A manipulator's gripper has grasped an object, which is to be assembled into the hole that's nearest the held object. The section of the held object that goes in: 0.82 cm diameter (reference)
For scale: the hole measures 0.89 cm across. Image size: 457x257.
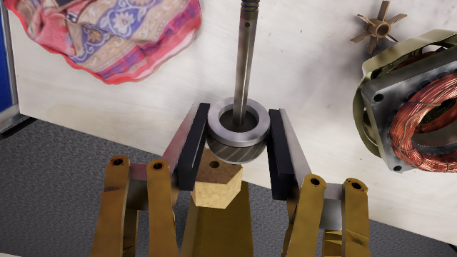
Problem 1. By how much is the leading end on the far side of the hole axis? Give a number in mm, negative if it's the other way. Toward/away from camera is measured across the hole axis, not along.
1.1
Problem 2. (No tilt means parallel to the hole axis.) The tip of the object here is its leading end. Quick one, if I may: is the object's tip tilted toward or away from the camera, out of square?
Away
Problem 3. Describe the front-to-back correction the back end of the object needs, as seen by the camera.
Leaning away from the camera
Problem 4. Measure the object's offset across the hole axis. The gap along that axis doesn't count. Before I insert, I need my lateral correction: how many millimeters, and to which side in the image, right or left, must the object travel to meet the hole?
16.8 mm, left
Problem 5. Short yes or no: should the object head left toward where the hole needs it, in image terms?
Yes
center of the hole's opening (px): (214, 164)
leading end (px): (234, 161)
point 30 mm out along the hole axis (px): (215, 136)
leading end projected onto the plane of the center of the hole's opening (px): (233, 164)
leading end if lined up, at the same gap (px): (214, 161)
